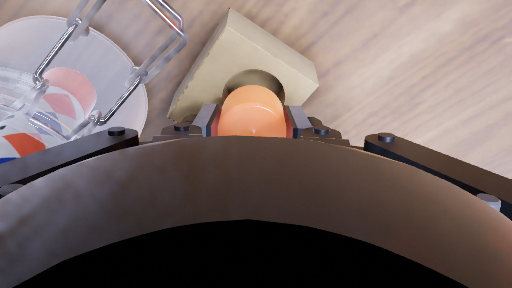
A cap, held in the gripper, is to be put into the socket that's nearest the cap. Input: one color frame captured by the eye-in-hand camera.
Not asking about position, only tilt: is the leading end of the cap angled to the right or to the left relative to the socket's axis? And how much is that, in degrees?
0°
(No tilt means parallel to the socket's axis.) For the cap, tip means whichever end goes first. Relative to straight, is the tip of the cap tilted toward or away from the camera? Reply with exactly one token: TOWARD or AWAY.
AWAY
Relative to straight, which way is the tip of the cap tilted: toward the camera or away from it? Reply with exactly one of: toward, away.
away
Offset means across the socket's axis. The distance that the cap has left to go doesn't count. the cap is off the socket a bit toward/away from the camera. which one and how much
away, 3.8 mm
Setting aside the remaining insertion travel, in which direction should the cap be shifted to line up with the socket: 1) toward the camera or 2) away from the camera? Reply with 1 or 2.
1
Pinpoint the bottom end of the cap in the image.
(252, 115)
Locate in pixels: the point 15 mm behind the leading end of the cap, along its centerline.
(252, 127)
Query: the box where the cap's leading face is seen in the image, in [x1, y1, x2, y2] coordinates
[221, 85, 283, 143]
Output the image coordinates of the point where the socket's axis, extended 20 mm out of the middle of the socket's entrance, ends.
(252, 123)
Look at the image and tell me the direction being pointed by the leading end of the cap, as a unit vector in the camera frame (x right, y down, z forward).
[0.00, -0.39, 0.92]
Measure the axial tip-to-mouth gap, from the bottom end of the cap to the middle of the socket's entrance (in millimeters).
8.6
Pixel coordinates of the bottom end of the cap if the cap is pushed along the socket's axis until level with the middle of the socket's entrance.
(252, 104)
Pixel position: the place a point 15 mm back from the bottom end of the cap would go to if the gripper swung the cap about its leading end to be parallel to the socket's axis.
(251, 135)
